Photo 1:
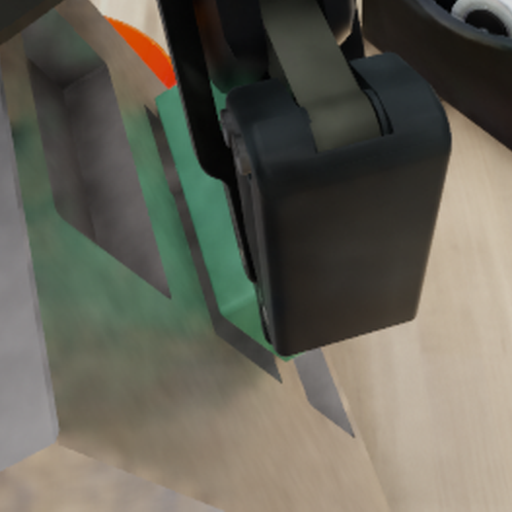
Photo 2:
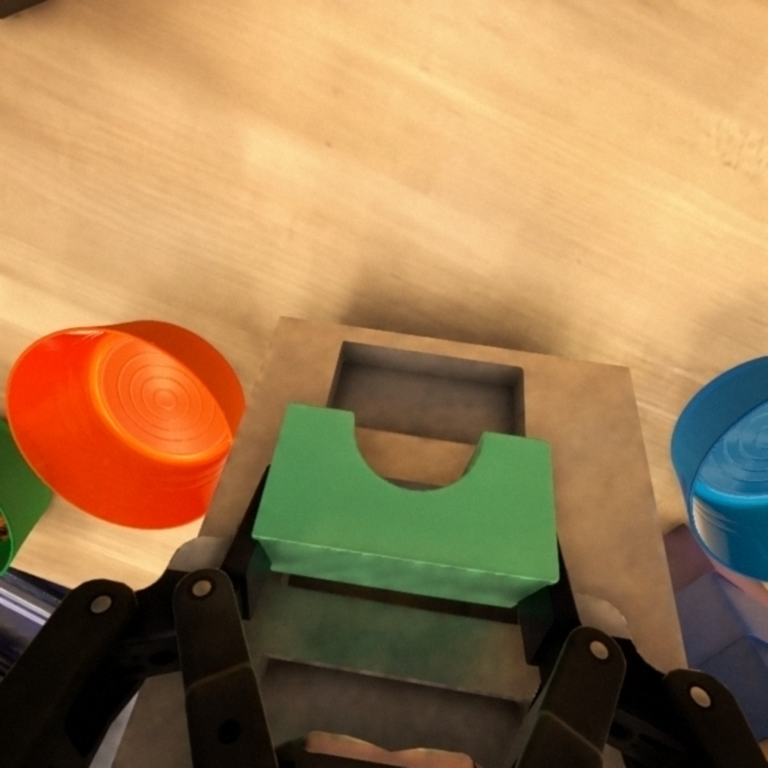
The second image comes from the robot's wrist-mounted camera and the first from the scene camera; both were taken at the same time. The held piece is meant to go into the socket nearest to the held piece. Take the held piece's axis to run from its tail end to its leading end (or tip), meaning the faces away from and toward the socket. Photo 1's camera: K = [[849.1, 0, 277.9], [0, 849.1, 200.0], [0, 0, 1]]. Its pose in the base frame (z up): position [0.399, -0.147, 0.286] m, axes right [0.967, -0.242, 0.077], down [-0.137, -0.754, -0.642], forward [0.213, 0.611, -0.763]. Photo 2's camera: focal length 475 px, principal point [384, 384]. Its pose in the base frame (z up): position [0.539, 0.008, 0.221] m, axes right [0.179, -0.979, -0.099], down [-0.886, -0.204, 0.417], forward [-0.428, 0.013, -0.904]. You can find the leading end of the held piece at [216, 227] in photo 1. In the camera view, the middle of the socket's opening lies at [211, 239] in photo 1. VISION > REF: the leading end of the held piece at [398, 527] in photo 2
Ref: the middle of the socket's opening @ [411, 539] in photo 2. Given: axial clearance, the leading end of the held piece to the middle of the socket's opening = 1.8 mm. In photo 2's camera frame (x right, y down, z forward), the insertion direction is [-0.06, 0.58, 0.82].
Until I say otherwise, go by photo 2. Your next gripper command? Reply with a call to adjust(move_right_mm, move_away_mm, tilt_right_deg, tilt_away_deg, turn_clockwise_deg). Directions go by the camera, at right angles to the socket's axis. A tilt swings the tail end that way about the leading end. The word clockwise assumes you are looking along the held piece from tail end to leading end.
adjust(5.1, -1.8, 0, 2, 1)
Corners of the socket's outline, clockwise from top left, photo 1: [143, 102], [210, 174], [283, 385], [212, 331]
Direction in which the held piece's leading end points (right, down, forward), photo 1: [-0.86, 0.48, 0.18]
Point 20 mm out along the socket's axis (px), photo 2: [418, 518]
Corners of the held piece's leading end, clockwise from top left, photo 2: [299, 457], [512, 488], [514, 609], [270, 572]
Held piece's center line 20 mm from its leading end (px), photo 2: [404, 507]
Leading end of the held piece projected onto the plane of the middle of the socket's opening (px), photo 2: [398, 529]
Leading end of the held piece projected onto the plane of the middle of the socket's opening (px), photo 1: [211, 230]
